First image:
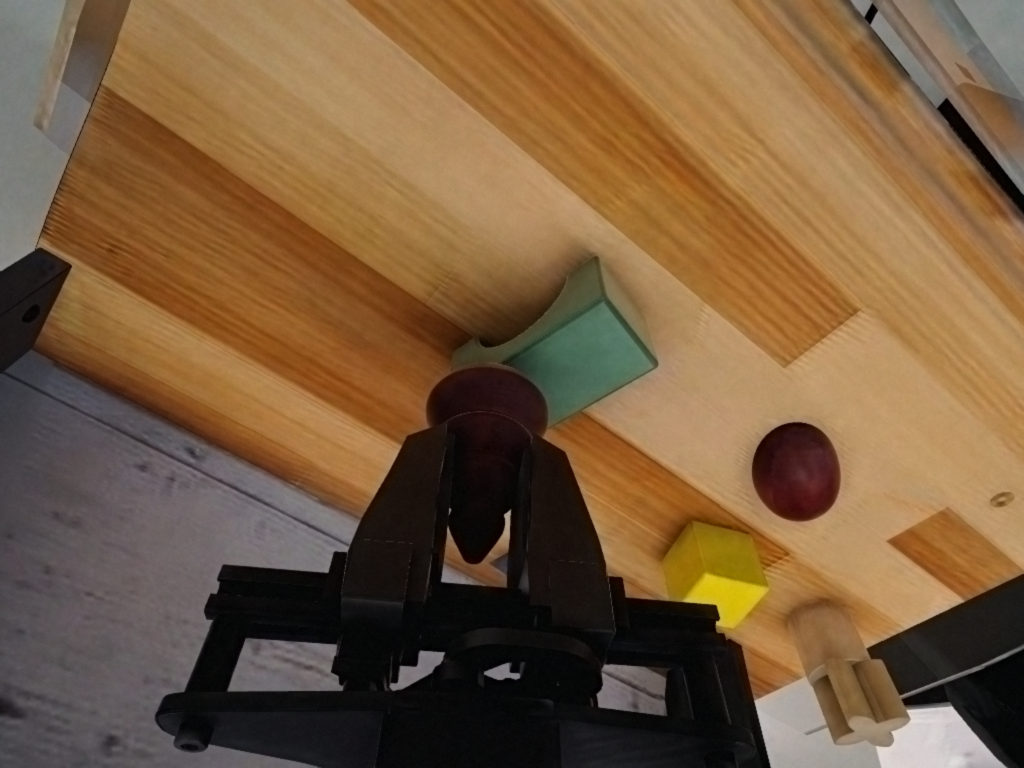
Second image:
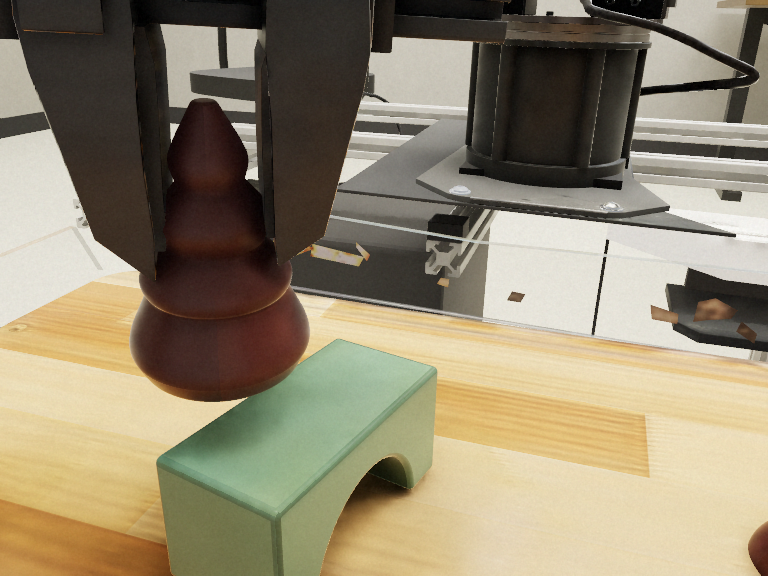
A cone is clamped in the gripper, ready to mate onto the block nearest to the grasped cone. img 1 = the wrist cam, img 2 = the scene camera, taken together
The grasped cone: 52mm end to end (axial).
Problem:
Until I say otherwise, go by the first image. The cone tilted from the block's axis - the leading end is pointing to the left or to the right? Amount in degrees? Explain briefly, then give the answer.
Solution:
Leading end at (488, 399)
50 mm back along its center line: (473, 554)
If it were straight, that would be at (475, 537)
The difference has a component of 2.1 px to the left
At about 4.49 px/mm, that's 2.1 / 4.49 = 0.5 mm
Its tail end leans asin(0.5 / 50) = 1° that way, so its leading end points to the right
=> Right, 1°
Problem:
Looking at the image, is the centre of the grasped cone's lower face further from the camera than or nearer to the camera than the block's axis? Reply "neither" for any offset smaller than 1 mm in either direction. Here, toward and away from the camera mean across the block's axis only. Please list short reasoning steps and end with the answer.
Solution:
The first image: leading end at (488, 399), block at (548, 384)
The second image: leading end at (224, 359), block at (313, 405)
Let g be the gap along the axis, d the offset away from the first image's camera, and s the offset to the right in the first image
s ≈ -17.4 mm
In the first image it looks 3.8 mm out along the axis: 0.58 g + 0.81 d + 0.06 s = 3.8
In the second image it looks 10.0 mm out along the axis: 0.85 g - 0.52 d + 0.12 s = 10.0
Solving: g = 12.4 mm, d = -2.9 mm
=> Nearer
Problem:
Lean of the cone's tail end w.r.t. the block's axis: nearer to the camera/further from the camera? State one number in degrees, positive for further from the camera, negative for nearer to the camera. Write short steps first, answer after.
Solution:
If it were straight, the cone would be seen about 37° from end-on
It's seen about 44° from end-on
Its tail end leans 44 - 37 = 7° further from the camera, so its leading end points nearer to the camera
=> 7
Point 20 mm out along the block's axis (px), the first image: (549, 427)
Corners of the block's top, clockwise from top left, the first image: (441, 401), (605, 295), (661, 367), (501, 458)
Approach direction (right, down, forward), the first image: [0.03, -0.58, 0.81]
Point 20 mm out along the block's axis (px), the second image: (311, 320)
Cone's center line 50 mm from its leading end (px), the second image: (204, 109)
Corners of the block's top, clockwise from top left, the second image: (151, 456), (337, 335), (440, 365), (276, 516)
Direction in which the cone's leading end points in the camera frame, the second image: [-0.05, 0.87, 0.49]
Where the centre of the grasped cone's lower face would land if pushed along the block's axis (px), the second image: (228, 412)
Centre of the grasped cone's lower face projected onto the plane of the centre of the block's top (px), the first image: (491, 374)
